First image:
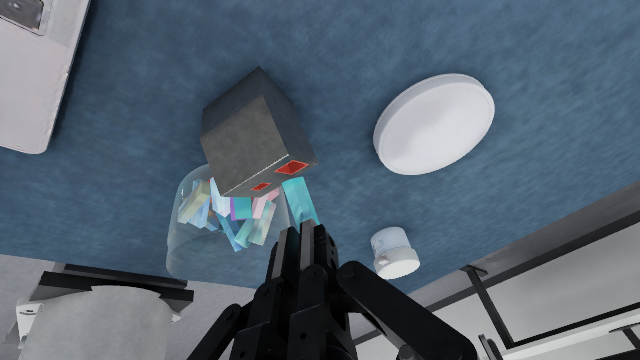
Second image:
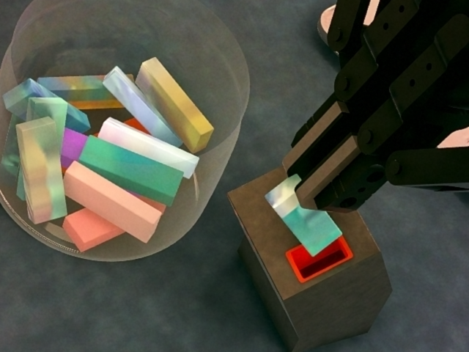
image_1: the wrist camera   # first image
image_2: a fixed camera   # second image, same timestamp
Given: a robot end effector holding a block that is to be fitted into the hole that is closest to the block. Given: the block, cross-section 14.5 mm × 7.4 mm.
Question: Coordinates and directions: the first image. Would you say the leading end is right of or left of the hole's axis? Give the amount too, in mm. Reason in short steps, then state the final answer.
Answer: Leading end at (292, 179), hole at (292, 167)
Gap along the axis ≈ 7.8 mm
Pushed straight in, it lands at (287, 168)
Its miss has a component of 4.5 px left
Scale that way ≈ 1.61 px/mm
Offset = 4.5 / 1.61 = 2.8 mm
Answer: left, 2.8 mm
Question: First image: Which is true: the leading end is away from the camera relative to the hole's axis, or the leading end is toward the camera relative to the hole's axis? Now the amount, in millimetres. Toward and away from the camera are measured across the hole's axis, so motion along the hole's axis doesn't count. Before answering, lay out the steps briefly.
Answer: The first image: leading end at (292, 179), hole at (292, 167)
The second image: leading end at (323, 239), hole at (319, 254)
Let g be the gap along the axis, d the offset away from the first image's camera, and s the offset to the right in the first image
s ≈ -2.8 mm
In the first image it looks 6.5 mm out along the axis: 0.95 g + 0.31 d = 6.5
In the second image it looks 3.5 mm across the axis (right is positive): -0.96 d - 0.29 s = 3.5
Solving: g = 7.8 mm, d = -2.8 mm
Answer: toward, 2.8 mm
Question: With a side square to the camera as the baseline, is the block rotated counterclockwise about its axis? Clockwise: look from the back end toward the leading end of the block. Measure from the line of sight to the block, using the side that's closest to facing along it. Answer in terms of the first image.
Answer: yes
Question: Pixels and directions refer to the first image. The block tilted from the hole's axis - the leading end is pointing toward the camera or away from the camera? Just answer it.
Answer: toward
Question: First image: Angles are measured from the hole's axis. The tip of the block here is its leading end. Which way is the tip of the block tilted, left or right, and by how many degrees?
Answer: Right, 4 degrees
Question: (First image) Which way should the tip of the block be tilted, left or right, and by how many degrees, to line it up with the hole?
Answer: Left, 4 degrees
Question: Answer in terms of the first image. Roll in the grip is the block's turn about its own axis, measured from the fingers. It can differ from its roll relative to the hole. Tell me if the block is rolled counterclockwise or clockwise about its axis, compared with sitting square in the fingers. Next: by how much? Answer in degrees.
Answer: counterclockwise, 14 degrees
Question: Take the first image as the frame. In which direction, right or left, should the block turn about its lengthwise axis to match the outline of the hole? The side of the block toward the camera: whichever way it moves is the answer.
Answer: right
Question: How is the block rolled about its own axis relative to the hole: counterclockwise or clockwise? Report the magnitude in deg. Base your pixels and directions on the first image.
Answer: counterclockwise, 8 degrees
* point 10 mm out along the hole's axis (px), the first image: (298, 181)
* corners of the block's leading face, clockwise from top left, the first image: (281, 182), (290, 178), (303, 176), (293, 179)
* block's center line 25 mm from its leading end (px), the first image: (306, 217)
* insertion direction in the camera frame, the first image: [-0.40, -0.88, 0.24]
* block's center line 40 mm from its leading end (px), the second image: (286, 192)
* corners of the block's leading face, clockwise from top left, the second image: (303, 244), (333, 221), (343, 234), (313, 257)
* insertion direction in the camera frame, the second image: [0.19, 0.42, 0.89]
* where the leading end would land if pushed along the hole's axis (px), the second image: (326, 247)
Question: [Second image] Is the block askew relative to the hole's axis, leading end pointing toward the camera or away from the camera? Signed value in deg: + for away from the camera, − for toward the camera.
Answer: -7
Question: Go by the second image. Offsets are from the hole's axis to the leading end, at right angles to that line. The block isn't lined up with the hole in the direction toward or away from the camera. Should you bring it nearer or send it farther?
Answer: Nearer
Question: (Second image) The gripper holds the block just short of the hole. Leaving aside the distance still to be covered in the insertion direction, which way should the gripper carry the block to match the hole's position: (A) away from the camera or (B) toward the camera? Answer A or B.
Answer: B
